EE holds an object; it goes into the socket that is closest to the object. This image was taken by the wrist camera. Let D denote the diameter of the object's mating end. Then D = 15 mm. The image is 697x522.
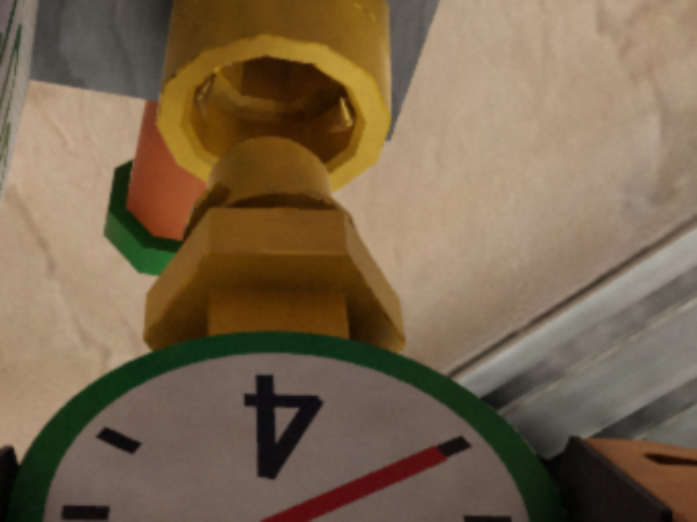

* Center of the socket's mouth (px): [272, 124]
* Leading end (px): [268, 181]
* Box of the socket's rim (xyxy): [186, 60, 359, 183]
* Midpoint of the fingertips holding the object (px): [282, 496]
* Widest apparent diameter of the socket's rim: 173 px
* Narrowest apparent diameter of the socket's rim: 121 px
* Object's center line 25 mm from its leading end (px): [273, 317]
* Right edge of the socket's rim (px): [359, 129]
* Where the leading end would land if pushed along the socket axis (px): [272, 114]
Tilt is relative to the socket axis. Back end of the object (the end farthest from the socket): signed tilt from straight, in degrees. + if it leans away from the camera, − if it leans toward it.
-12°
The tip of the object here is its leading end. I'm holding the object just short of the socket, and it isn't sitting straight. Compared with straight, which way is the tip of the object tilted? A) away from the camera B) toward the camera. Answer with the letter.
A
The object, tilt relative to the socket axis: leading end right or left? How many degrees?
3 deg left
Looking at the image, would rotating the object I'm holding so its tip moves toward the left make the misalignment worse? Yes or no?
Yes
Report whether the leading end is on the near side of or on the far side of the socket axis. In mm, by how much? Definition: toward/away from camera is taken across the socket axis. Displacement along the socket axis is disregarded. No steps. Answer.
2 mm to the near side
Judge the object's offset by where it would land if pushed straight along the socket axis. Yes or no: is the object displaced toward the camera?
Yes
